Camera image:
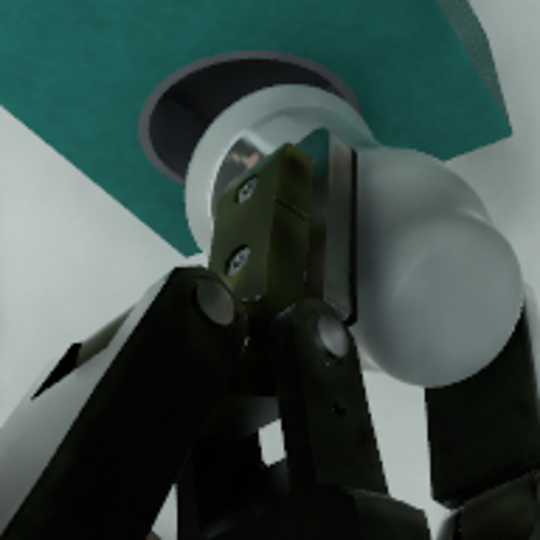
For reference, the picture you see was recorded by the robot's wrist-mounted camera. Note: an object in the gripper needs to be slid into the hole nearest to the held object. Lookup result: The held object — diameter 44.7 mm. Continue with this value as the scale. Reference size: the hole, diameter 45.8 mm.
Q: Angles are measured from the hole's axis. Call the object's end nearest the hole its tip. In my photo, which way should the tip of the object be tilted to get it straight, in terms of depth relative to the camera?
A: Toward the camera

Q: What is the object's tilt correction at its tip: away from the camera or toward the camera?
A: The tip needs 34° toward the camera.

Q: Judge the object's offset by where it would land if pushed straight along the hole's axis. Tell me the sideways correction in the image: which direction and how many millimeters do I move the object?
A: Left, 6 mm

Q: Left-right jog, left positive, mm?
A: 6 mm

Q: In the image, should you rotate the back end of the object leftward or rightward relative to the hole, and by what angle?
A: Leftward, 20°

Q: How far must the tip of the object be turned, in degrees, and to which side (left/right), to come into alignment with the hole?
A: 20 degrees, right

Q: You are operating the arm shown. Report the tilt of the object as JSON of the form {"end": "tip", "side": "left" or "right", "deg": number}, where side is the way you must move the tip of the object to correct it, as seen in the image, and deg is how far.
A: {"end": "tip", "side": "right", "deg": 20}
